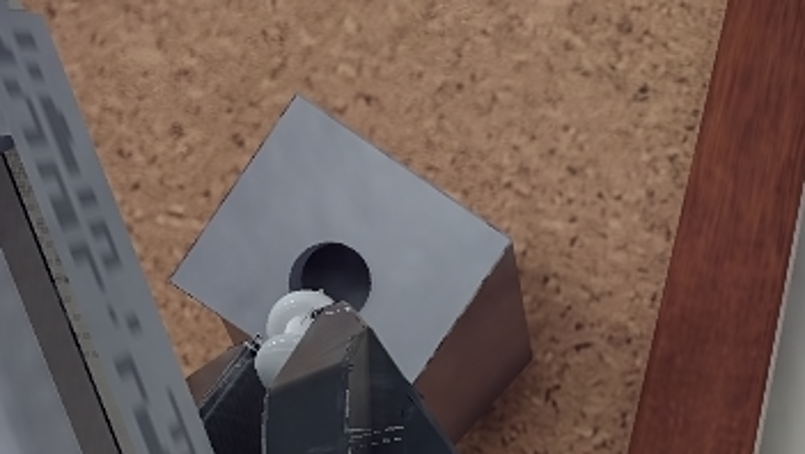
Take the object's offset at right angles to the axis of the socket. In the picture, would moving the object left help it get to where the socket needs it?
Yes

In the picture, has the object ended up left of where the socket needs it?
No

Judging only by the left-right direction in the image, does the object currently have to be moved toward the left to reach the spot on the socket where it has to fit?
Yes

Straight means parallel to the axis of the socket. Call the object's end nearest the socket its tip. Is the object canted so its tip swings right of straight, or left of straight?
Right

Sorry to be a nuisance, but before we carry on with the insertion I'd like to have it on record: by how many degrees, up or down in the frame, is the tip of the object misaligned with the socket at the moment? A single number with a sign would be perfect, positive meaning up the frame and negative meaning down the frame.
+18°

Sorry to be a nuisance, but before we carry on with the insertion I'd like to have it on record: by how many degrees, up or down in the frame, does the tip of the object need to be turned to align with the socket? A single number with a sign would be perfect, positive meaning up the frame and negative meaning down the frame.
-18°
